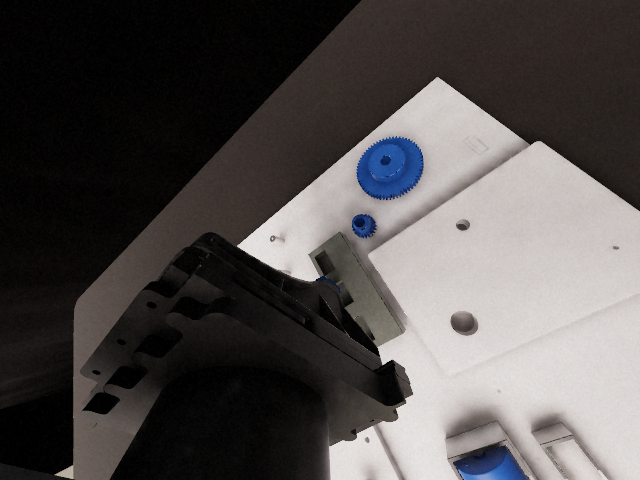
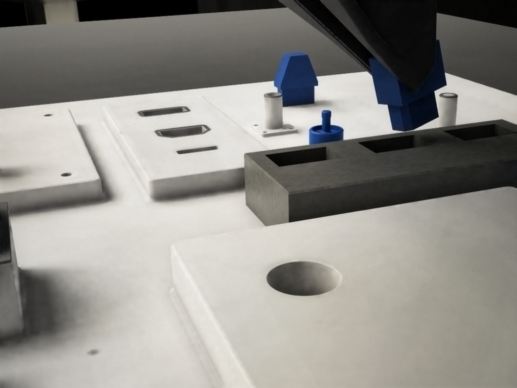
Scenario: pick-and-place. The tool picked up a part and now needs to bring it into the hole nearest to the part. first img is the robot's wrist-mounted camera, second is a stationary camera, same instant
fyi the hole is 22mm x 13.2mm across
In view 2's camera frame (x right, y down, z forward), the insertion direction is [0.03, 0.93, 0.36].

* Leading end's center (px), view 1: [332, 286]
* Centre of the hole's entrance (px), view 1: [341, 294]
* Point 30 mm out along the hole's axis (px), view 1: [328, 295]
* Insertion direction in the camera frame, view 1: [0.44, 0.19, 0.88]
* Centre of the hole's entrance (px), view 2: [395, 143]
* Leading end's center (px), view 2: [417, 122]
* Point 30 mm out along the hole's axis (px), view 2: [399, 54]
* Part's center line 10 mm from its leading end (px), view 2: [412, 94]
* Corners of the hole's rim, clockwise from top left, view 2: [357, 142], [413, 134], [434, 144], [375, 153]
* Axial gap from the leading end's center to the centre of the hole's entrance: 6 mm
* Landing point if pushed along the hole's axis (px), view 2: [416, 138]
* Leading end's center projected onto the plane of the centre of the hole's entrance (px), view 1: [334, 286]

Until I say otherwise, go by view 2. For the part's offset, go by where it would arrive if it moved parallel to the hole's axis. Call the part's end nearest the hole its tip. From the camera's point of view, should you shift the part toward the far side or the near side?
The near side

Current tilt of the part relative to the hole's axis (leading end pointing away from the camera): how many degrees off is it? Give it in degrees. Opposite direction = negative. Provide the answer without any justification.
2.9

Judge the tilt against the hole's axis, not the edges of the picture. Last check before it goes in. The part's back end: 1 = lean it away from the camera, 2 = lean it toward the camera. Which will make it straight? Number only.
1

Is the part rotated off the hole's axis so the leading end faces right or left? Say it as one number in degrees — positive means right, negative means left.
12.9

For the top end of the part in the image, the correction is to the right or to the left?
right

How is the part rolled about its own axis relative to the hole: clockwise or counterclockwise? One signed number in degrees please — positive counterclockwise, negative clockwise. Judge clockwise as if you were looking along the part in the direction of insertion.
14.3
